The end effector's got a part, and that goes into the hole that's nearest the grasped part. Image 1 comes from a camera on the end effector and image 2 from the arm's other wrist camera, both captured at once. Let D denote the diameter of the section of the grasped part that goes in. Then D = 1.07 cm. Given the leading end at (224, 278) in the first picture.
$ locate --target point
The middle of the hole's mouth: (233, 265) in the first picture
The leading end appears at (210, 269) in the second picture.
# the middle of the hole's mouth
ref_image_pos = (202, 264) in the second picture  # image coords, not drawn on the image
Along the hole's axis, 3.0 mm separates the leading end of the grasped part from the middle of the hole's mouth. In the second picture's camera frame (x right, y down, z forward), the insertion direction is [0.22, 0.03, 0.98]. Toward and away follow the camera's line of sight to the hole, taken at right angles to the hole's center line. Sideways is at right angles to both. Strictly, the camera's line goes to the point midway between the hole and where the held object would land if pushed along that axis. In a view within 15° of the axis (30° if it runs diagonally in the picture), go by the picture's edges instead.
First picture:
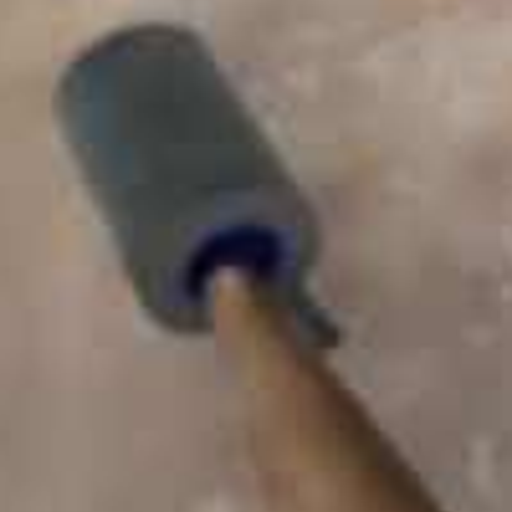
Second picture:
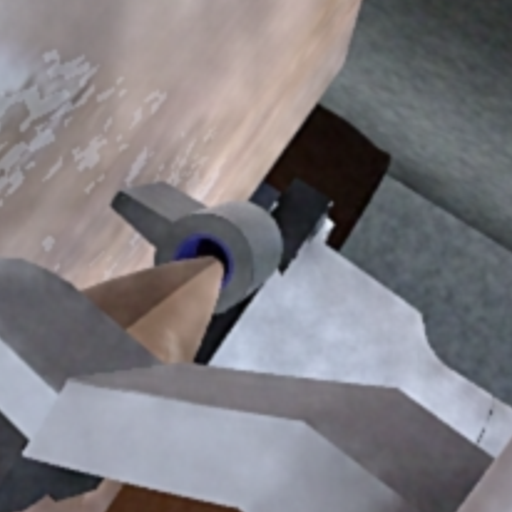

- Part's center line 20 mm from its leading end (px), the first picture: (285, 392)
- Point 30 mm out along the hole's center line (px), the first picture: (336, 444)
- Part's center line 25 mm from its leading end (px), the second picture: (186, 290)
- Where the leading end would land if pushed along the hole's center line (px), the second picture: (214, 267)
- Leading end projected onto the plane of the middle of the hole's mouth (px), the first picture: (215, 261)

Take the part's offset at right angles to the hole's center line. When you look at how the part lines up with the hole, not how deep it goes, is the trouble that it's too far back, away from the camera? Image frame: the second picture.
No

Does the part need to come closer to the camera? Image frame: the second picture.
No.

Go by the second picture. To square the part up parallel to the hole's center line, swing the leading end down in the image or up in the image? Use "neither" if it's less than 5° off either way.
neither

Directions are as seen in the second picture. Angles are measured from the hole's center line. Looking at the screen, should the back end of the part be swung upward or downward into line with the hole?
upward

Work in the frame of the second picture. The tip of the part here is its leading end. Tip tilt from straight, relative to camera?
2° away from the camera.

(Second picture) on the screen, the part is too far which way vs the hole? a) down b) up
a

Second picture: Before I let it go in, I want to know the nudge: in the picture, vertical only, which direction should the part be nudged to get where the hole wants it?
Up

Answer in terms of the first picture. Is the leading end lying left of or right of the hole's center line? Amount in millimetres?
1.6 mm left
